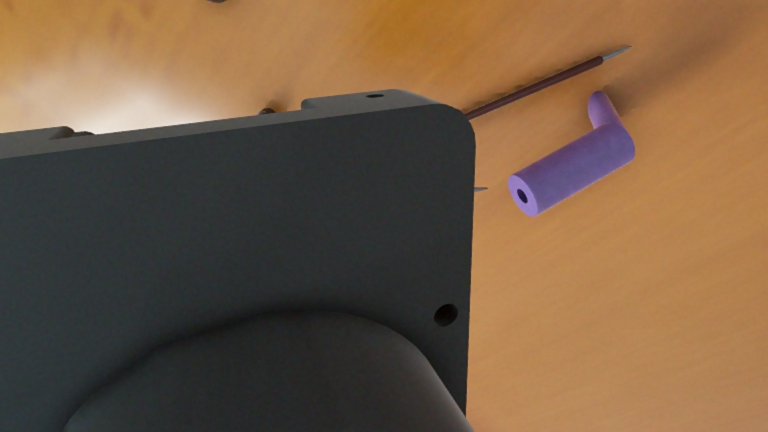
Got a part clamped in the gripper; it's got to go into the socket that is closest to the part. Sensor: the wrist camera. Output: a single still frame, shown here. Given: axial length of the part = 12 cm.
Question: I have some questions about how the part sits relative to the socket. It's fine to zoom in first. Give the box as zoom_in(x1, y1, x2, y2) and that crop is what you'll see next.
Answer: zoom_in(460, 140, 560, 240)
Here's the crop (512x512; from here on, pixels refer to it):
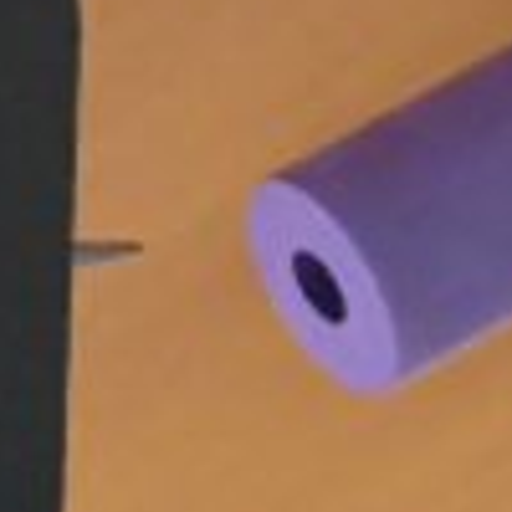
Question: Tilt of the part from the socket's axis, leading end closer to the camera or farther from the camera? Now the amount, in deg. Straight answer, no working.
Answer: 6° farther
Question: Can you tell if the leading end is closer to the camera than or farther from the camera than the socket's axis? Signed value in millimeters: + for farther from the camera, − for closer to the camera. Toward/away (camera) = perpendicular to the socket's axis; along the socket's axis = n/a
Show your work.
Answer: Leading end at [145, 247], socket at [318, 287]
Gap along the axis ≈ 7.4 mm
Pushed straight in, it lands at [230, 200]
Its miss has a component of 32.0 px farther from the camera
Scale that way ≈ 5.65 px/mm
Offset = 32.0 / 5.65 = 5.7 mm
Answer: 5.7
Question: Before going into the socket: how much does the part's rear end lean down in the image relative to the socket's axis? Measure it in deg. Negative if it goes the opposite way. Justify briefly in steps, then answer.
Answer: Leading end at [145, 247]
10 mm back along its center line: [15, 261]
If it were straight, that would be at [28, 311]
The difference has a component of 49.3 px up in the image
At about 13.88 px/mm, that's 49.3 / 13.88 = 3.6 mm
Its rear end leans asin(3.6 / 10) = 21° that way, so its leading end points down in the image
Answer: -21
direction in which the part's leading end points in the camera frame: [0.98, -0.12, 0.19]
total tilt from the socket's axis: 22°
